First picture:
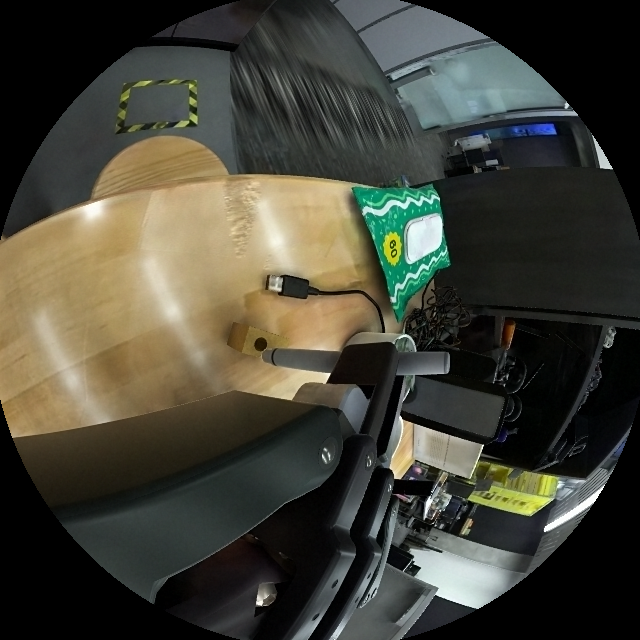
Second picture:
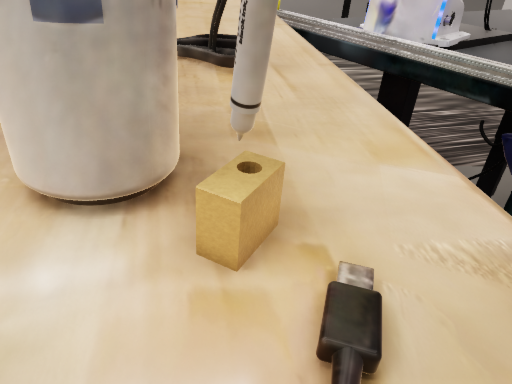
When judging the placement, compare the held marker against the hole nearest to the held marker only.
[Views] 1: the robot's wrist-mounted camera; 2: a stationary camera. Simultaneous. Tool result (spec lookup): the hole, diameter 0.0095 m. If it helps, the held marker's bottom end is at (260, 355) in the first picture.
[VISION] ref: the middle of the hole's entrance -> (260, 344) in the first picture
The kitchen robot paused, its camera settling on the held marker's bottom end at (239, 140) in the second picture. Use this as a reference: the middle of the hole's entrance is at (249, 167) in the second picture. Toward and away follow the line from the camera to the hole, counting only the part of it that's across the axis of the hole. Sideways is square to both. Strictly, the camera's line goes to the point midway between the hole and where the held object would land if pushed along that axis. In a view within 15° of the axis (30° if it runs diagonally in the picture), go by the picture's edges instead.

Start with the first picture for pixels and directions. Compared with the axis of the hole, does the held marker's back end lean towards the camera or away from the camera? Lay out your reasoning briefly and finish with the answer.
If it were straight, the held marker would be seen about 30° from end-on
It's seen about 38° from end-on
Its back end leans 38 - 30 = 8° away from the camera, so its leading end points towards the camera
=> Away

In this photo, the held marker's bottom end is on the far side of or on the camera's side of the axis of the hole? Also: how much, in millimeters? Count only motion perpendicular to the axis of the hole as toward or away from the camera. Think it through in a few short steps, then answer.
The first picture: leading end at (260, 355), hole at (260, 344)
The second picture: leading end at (239, 140), hole at (249, 167)
Let g be the gap along the axis, d the offset away from the first picture's camera, and s the offset downward in the first picture
s ≈ 6.7 mm
In the first picture it looks 1.8 mm out along the axis: 0.48 g + 0.88 d - 0.04 s = 1.8
In the second picture it looks 9.6 mm out along the axis: 0.88 g - 0.4 d + 0.26 s = 9.6
Solving: g = 8.0 mm, d = -2.0 mm
=> 2.0 mm to the camera's side

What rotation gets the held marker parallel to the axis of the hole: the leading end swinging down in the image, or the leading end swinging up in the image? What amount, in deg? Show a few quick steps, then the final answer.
Leading end at (260, 355)
50 mm back along its center line: (327, 360)
If it were straight, that would be at (312, 378)
The difference has a component of 21.6 px up in the image
At about 2.21 px/mm, that's 21.6 / 2.21 = 9.8 mm
Its back end leans asin(9.8 / 50) = 11° that way, so its leading end points down in the image
=> 11 deg up
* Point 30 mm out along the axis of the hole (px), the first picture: (286, 353)
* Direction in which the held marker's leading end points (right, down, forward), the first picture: [-0.80, 0.06, 0.60]
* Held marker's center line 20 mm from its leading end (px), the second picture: (246, 92)
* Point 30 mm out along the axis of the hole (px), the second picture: (255, 86)
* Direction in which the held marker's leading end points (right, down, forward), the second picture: [-0.16, 0.70, 0.69]
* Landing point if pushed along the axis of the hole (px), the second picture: (238, 159)
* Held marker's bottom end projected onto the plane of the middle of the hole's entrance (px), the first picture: (254, 353)

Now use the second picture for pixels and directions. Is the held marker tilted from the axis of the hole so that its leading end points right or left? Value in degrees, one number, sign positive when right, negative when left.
-5
